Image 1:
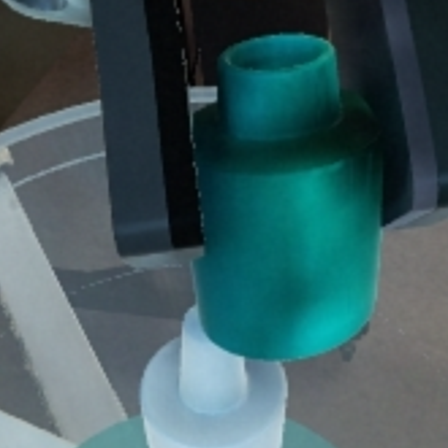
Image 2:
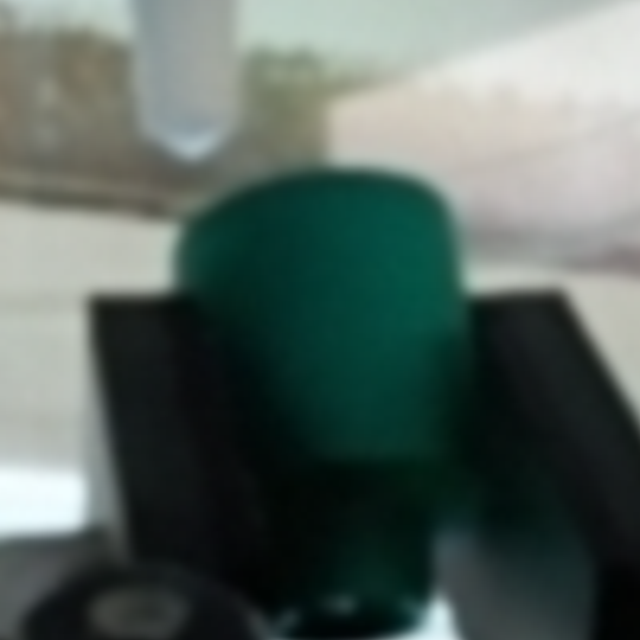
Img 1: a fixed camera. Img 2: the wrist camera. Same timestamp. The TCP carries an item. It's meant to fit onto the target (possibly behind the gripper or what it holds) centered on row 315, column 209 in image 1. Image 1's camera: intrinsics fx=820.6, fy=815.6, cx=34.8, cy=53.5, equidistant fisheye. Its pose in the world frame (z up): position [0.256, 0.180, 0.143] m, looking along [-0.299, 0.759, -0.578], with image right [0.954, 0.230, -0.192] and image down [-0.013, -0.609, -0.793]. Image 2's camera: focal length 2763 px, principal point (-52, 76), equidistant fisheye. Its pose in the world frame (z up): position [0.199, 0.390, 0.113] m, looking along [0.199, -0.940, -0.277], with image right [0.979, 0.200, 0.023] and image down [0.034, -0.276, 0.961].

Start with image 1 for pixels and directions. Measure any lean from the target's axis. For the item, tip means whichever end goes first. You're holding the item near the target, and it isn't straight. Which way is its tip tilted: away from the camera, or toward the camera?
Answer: toward
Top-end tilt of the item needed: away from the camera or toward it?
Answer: The top end needs tilting 17° toward the camera.
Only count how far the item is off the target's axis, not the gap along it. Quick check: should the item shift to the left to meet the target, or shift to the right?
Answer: It should shift to the left.
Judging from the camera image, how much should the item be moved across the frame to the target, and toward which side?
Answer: 8.1 mm toward the left
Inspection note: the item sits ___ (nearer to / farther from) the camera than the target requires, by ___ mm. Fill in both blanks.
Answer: Nearer to, 2.5 mm
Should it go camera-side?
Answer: No.
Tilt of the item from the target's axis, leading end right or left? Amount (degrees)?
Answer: right, 2 degrees
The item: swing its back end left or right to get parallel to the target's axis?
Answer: right
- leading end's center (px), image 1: (287, 307)
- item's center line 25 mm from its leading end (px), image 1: (277, 76)
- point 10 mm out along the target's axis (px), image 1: (205, 257)
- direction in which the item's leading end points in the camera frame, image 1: [0.17, 0.93, 0.31]
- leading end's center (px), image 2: (310, 230)
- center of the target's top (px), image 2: (191, 148)
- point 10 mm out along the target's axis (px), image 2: (198, 305)
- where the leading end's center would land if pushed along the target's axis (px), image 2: (306, 159)
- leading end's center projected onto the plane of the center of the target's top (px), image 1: (286, 332)
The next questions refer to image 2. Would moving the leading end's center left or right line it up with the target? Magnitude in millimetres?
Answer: left, 7.2 mm
